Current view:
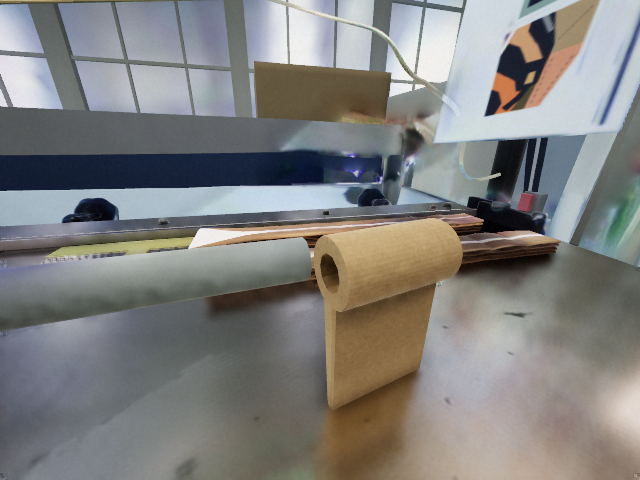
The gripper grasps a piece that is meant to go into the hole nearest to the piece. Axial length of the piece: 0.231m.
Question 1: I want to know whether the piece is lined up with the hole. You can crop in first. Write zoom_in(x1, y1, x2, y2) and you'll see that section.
zoom_in(160, 160, 460, 460)
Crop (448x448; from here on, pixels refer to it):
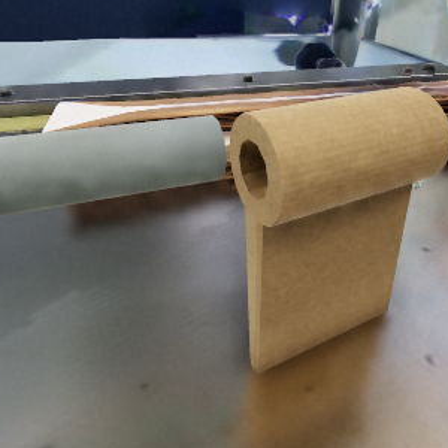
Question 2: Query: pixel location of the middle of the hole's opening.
(252, 169)
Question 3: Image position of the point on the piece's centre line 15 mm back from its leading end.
(138, 158)
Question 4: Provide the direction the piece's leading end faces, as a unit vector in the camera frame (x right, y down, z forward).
[0.94, -0.10, 0.34]
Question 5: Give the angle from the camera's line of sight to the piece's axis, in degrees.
74
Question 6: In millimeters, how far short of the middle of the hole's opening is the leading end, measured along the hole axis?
9.0 mm
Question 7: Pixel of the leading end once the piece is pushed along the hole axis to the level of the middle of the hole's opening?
(256, 139)
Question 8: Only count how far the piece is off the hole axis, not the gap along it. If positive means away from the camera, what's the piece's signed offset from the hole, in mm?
-4.9 mm
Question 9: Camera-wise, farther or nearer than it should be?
Nearer
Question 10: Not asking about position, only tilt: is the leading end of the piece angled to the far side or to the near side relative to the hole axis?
Near side
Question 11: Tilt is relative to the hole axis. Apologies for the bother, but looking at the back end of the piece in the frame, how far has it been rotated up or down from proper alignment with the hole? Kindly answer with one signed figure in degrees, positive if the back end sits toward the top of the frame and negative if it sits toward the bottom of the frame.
+4°
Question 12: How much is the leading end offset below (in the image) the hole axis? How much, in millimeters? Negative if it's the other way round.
-6.0
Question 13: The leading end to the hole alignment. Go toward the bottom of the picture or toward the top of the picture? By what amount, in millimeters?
6.0 mm down
